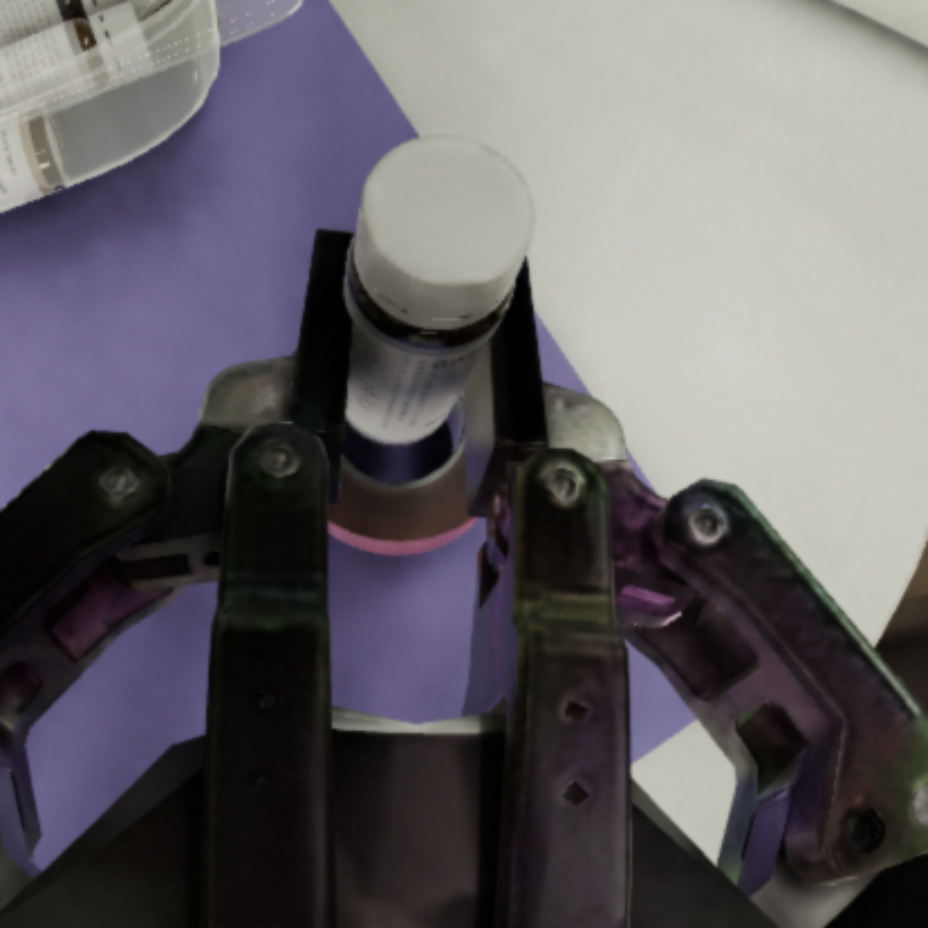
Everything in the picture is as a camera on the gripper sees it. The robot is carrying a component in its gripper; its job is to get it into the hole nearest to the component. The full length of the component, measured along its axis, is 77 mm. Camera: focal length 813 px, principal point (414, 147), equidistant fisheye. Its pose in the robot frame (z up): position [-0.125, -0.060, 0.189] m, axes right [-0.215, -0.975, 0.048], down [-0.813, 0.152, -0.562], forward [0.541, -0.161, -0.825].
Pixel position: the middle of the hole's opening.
(399, 419)
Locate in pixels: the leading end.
(393, 392)
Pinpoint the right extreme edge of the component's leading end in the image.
(450, 399)
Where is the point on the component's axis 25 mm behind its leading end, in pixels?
(406, 352)
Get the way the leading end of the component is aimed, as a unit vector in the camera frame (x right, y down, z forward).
[-0.11, 0.56, 0.82]
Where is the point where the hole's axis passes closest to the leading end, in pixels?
(399, 416)
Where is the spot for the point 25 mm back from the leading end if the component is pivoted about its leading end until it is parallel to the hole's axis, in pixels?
(397, 351)
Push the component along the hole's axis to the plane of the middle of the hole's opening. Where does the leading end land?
(393, 396)
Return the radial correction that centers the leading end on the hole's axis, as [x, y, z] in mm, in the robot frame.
[-5.0, -0.1, 0.0]
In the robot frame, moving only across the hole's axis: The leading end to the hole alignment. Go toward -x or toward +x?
-x
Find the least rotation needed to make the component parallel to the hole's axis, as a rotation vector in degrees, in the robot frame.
[-3, 1, 0]
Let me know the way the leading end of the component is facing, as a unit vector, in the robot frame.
[0.02, 0.06, -1.00]
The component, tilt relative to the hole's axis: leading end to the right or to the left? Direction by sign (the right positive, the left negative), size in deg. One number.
-4
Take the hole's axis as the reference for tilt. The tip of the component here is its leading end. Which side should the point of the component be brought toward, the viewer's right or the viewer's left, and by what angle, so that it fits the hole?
The viewer's right, 4°
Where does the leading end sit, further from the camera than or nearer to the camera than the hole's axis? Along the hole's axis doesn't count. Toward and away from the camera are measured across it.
further
